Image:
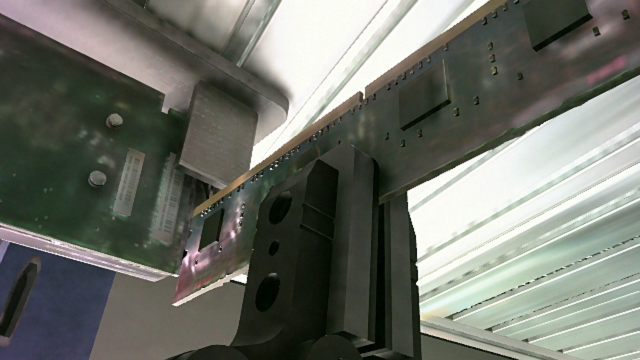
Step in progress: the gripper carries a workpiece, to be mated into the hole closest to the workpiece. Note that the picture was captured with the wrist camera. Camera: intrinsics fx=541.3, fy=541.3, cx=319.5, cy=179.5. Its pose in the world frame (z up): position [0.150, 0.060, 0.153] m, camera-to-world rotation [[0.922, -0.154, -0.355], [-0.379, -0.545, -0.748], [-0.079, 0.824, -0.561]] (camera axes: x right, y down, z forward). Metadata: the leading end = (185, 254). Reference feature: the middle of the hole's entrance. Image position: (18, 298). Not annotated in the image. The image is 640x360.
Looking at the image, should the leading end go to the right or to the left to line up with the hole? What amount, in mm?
Left, 13.8 mm
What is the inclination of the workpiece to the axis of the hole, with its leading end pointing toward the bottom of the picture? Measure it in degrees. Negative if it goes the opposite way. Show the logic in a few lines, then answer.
Leading end at (185, 254)
50 mm back along its center line: (294, 188)
If it were straight, that would be at (292, 190)
The difference has a component of 3.2 px toward the top of the picture
At about 3.81 px/mm, that's 3.2 / 3.81 = 0.8 mm
Its rear end leans asin(0.8 / 50) = 1° that way, so its leading end points toward the bottom of the picture
Answer: 1
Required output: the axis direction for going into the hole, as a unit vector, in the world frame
[-0.89, -0.45, 0.00]
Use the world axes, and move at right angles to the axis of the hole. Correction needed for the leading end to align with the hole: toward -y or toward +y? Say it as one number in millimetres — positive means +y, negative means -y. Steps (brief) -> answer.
Move to the right ≈ -13.8 mm, along [0.45, -0.89, -0.10]
Move toward the bottom of the picture ≈ -18.3 mm, along [0.05, -0.09, 0.99]
y: -13.8 × -0.89 + -18.3 × -0.09 = 13.9 mm
Answer: 13.9
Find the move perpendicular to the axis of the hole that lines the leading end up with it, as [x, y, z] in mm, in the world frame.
[-7.1, 13.9, -16.8]
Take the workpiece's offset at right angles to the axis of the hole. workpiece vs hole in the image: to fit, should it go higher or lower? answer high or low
high
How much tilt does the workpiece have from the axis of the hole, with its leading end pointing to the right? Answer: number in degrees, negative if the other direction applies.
-1
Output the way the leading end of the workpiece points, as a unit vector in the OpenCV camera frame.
[-0.66, 0.40, 0.64]
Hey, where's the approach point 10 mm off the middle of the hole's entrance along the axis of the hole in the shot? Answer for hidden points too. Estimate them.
(24, 292)
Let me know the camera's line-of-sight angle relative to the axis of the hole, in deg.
19°
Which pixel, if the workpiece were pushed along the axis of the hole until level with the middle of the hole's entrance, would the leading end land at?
(39, 343)
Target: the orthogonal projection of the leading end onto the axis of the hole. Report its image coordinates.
(151, 184)
